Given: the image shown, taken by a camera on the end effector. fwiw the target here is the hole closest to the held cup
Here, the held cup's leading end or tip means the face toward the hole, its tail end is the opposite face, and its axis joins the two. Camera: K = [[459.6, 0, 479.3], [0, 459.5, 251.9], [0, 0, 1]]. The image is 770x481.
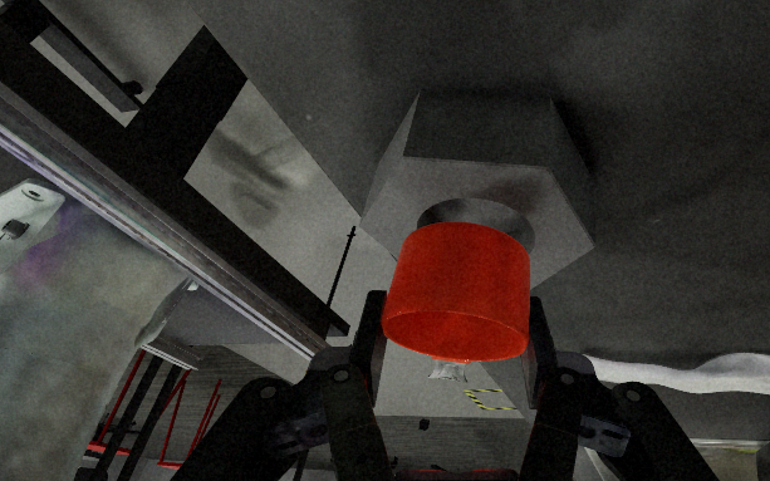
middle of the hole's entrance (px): (475, 237)
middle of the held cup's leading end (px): (466, 253)
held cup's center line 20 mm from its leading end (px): (459, 300)
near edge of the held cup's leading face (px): (470, 219)
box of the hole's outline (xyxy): [416, 198, 535, 269]
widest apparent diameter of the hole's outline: 120 px
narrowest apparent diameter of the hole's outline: 70 px
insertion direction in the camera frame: [0.10, -0.82, 0.56]
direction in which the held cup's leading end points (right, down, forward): [0.11, -0.87, 0.49]
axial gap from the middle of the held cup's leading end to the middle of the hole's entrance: 21.0 mm
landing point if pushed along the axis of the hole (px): (472, 212)
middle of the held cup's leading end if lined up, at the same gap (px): (470, 276)
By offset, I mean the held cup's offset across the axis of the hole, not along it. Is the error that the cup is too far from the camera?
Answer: No
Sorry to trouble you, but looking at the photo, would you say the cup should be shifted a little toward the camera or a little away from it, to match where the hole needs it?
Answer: away
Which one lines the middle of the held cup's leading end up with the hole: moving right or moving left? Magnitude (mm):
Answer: right, 2.9 mm
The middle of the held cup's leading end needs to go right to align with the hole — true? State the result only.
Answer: yes
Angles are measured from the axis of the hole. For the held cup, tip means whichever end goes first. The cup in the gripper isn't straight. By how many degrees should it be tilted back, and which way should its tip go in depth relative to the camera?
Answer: 4°, tip away from the camera
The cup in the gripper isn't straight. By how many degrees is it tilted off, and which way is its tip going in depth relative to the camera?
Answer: 4°, tip toward the camera
